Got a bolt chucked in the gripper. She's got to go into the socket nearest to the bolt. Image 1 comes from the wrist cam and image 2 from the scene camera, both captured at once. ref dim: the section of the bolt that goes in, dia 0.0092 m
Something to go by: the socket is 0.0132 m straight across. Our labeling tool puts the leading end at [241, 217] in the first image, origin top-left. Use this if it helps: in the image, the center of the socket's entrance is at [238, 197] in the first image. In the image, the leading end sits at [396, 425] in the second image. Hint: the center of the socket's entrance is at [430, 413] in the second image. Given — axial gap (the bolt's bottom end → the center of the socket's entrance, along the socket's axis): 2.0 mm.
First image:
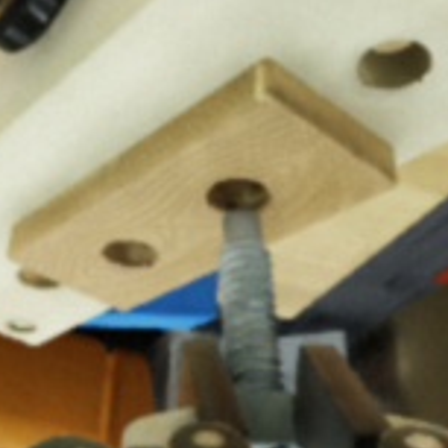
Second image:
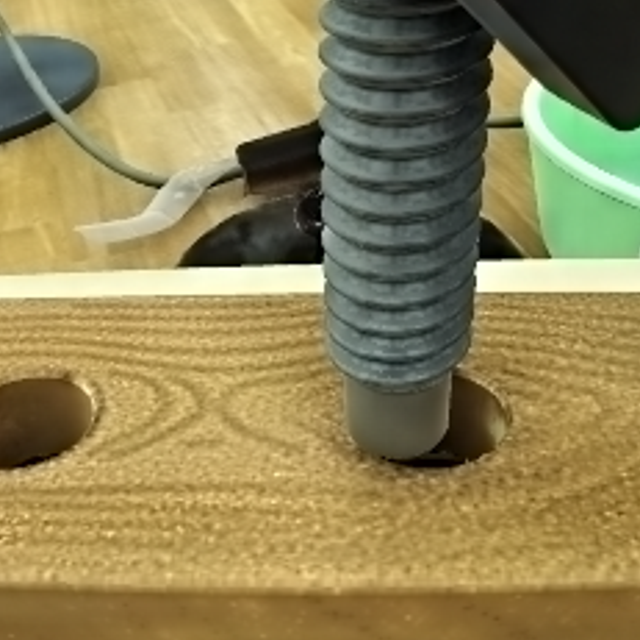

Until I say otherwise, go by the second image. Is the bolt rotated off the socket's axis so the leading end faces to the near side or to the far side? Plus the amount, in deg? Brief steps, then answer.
If it were straight, the bolt would be seen about 51° from end-on
It's seen about 46° from end-on
Its tail end leans 51 - 46 = 5° to the near side, so its leading end points to the far side
Answer: 5 degrees to the far side

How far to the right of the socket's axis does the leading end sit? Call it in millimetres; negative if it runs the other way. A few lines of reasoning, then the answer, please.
Leading end at [396, 425], socket at [430, 413]
Gap along the axis ≈ 2.0 mm
Pushed straight in, it lands at [397, 444]
Its miss has a component of 34.2 px left
Scale that way ≈ 11.81 px/mm
Offset = 34.2 / 11.81 = 2.9 mm
Answer: -2.9

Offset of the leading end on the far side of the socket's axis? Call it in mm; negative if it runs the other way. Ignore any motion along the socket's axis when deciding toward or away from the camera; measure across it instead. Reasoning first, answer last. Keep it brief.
The second image: leading end at [396, 425], socket at [430, 413]
The first image: leading end at [241, 217], socket at [238, 197]
Let g be the gap along the axis, d the offset away from the second image's camera, and s the offset to the right in the second image
s ≈ -2.9 mm
In the second image it looks -0.9 mm out along the axis: 0.78 g + 0.63 d + 0.01 s = -0.9
In the first image it looks 4.4 mm out along the axis: 0.82 g - 0.41 d - 0.39 s = 4.4
Solving: g = 2.0 mm, d = -3.9 mm
Answer: -3.9

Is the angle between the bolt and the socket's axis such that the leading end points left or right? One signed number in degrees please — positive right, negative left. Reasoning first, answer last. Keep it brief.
Leading end at [396, 425]
30 mm back along its center line: [404, 92]
If it were straight, that would be at [391, 76]
The difference has a component of 14.1 px right
At about 15.08 px/mm, that's 14.1 / 15.08 = 0.9 mm
Its tail end leans asin(0.9 / 30) = 2° that way, so its leading end points left
Answer: -2

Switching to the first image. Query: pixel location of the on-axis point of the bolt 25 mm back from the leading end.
[249, 322]

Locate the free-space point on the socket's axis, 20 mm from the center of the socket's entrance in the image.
[236, 278]

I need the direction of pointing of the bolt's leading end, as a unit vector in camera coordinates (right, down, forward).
[0.02, -0.87, 0.50]

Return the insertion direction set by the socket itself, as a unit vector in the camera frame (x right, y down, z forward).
[0.10, -0.85, 0.52]

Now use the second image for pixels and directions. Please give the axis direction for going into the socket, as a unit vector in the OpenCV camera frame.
[-0.02, 0.81, 0.59]

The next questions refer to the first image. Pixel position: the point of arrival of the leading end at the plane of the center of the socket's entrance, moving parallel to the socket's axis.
[241, 210]

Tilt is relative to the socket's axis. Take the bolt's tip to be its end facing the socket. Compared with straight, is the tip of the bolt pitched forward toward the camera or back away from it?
The tip is pitched forward toward the camera.

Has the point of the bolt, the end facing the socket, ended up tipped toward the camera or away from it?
Toward the camera
